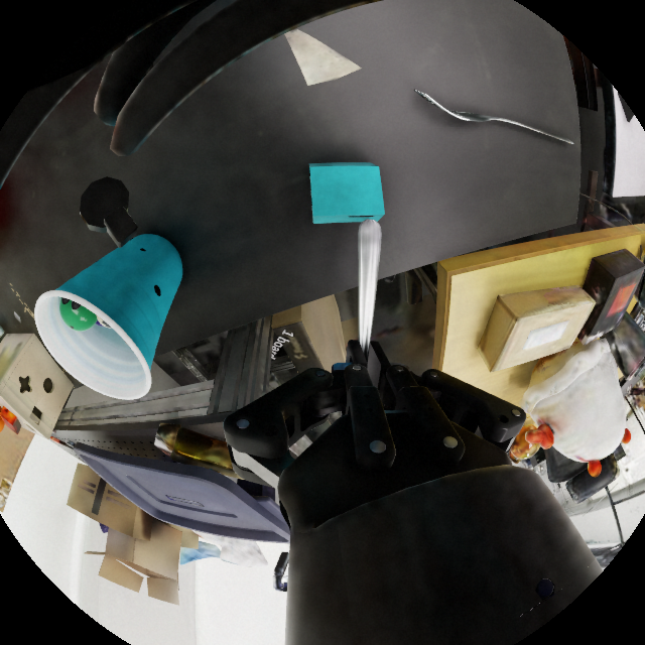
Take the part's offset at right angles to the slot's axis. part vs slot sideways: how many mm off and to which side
6.0 mm, right

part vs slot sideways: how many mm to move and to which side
6.0 mm, left

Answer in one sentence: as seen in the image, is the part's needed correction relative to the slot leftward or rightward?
Its needed correction is leftward.

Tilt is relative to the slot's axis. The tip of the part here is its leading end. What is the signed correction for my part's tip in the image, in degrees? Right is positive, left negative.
-6°

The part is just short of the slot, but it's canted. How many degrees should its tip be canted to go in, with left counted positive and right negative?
+6°

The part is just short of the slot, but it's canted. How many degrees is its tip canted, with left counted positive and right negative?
-6°
